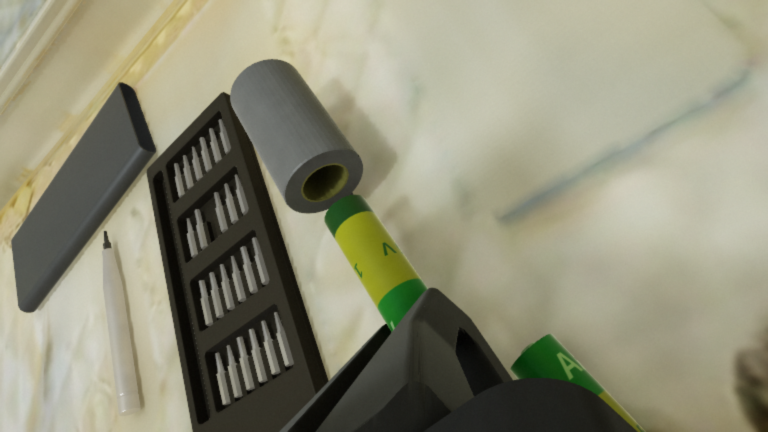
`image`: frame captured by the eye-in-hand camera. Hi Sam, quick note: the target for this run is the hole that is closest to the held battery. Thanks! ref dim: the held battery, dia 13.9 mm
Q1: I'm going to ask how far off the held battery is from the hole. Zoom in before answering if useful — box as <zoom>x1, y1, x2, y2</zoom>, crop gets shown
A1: <zoom>230, 120, 450, 340</zoom>
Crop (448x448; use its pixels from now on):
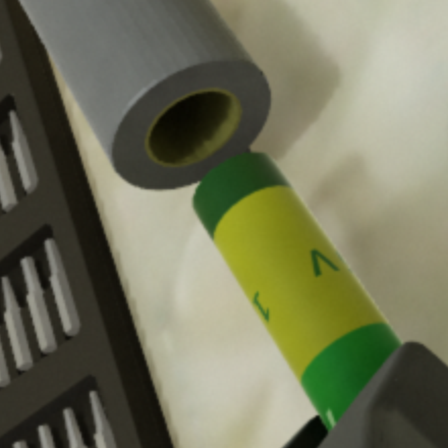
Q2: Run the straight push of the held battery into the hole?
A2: Yes. It's lined up and straight, so guide it straight in.
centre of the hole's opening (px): (194, 128)
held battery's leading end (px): (234, 185)
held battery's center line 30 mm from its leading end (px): (338, 344)
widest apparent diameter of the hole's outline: 98 px
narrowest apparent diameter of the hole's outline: 60 px
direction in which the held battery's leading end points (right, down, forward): [-0.50, -0.70, 0.52]
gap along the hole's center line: 13 mm
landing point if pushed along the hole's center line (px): (197, 127)
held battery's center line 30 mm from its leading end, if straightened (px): (338, 346)
